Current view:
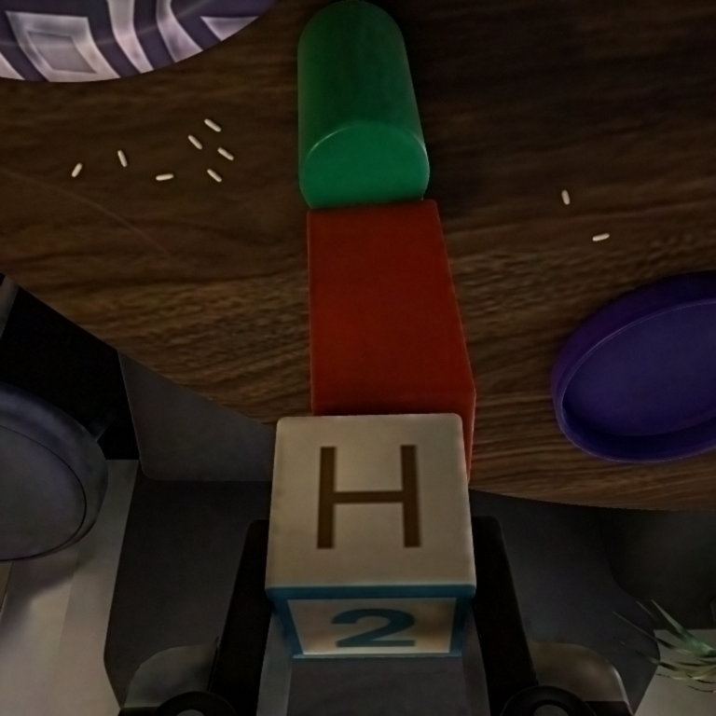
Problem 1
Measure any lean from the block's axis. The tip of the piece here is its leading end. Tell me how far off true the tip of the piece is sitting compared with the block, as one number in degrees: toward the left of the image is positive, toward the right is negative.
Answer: -3.9°
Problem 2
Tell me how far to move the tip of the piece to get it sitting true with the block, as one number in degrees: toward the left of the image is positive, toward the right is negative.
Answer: 3.9°
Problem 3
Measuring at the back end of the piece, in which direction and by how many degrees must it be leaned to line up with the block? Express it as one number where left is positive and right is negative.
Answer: -3.9°
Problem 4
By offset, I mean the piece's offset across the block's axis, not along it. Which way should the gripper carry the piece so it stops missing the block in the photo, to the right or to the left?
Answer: It should carry it to the right.
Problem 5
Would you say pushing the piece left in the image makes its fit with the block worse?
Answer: Yes
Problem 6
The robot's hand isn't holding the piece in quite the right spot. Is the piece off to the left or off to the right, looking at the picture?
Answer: It's off to the left.
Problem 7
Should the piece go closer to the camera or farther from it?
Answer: Farther
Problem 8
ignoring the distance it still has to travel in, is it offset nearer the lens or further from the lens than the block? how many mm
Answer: nearer the lens, 6.6 mm
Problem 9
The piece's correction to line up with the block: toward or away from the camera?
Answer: Away
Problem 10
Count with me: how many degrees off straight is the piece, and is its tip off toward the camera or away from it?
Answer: 5.4 degrees, toward the camera.
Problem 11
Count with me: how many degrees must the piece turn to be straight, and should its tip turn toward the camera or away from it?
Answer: 5.4 degrees, away from the camera.
